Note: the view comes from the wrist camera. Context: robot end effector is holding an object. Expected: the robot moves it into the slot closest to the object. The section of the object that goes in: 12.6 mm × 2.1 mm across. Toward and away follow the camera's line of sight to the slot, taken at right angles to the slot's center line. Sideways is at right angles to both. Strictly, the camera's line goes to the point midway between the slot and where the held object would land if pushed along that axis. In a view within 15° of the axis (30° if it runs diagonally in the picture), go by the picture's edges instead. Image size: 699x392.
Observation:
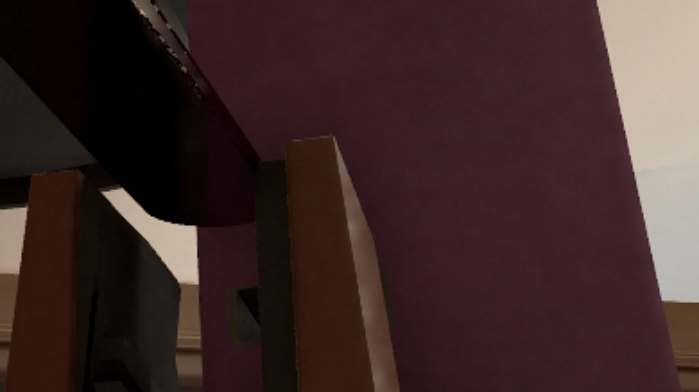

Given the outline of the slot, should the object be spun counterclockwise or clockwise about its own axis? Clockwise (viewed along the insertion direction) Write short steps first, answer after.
Across its leading end, its midline runs from (184, 219) to (266, 213)
Matched to the slot, that would run from (184, 222) to (266, 210)
So it's rolled about 4° clockwise
Answer: counterclockwise
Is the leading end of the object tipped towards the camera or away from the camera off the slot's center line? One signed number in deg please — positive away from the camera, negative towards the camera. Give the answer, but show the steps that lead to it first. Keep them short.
Leading end at (225, 216)
30 mm back along its center line: (142, 111)
If it were straight, that would be at (138, 74)
The difference has a component of 33.2 px towards the camera
At about 10.73 px/mm, that's 33.2 / 10.73 = 3.1 mm
Its back end leans asin(3.1 / 30) = 6° that way, so its leading end points away from the camera
Answer: 6
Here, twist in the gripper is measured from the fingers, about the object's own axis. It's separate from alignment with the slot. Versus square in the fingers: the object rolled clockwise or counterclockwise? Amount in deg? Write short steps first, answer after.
Across its leading end, its midline runs from (184, 219) to (266, 213)
Square in the fingers, that would run from (184, 221) to (266, 211)
So it's rolled about 3° clockwise
Answer: clockwise, 3°
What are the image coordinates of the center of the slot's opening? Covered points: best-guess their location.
(308, 306)
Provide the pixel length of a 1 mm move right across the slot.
8.6
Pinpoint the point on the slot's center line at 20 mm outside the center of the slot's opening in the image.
(273, 244)
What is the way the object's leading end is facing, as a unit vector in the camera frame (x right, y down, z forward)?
[0.17, 0.41, 0.90]
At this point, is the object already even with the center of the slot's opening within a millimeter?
no
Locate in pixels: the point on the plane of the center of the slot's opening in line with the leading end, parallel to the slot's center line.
(289, 320)
